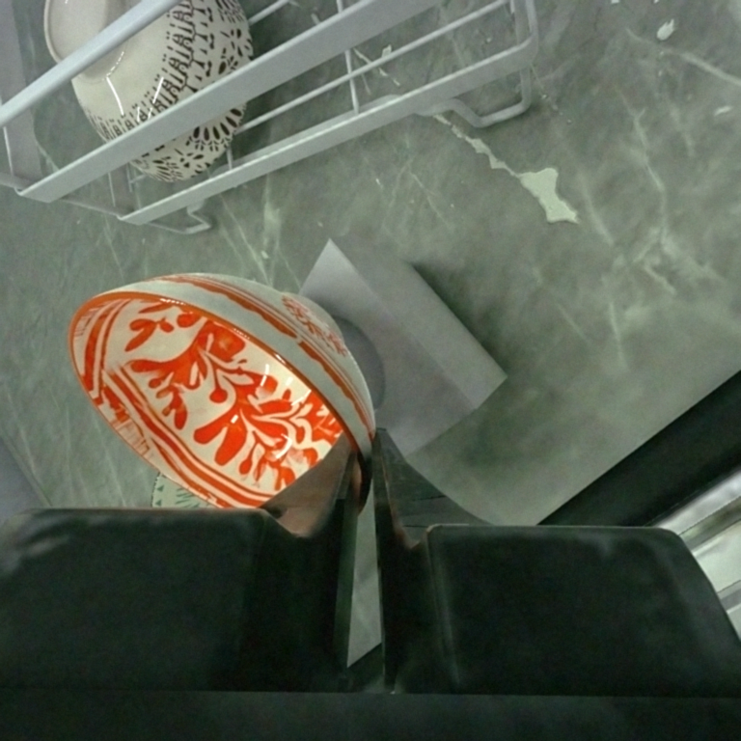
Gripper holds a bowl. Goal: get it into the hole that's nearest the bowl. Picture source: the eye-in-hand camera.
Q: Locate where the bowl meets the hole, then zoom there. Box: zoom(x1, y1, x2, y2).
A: zoom(20, 170, 370, 520)
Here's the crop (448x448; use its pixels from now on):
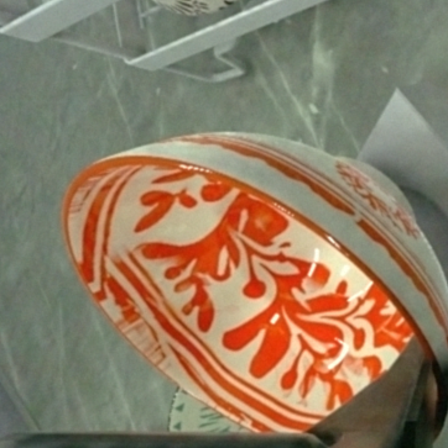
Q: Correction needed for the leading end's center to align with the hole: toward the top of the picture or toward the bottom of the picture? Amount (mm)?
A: 21.7 mm down
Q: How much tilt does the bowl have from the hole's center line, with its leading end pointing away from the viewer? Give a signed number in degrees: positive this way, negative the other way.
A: 5.3
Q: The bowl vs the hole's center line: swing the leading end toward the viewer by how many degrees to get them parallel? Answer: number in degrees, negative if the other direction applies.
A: 5.3
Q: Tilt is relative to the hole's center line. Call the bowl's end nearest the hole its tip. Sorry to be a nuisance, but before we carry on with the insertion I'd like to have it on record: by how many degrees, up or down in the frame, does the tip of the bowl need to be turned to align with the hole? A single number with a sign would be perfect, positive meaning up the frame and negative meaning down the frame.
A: -20.6°
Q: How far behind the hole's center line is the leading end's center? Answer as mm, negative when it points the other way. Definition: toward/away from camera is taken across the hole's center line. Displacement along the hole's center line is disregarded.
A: 5.7
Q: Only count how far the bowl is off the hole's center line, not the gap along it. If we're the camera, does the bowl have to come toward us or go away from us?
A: toward us
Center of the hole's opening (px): (408, 255)
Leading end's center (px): (357, 213)
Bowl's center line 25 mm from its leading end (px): (321, 256)
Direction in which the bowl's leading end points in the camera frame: [0.34, -0.62, 0.71]
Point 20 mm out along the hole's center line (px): (370, 275)
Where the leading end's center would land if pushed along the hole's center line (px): (373, 207)
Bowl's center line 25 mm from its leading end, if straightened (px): (302, 235)
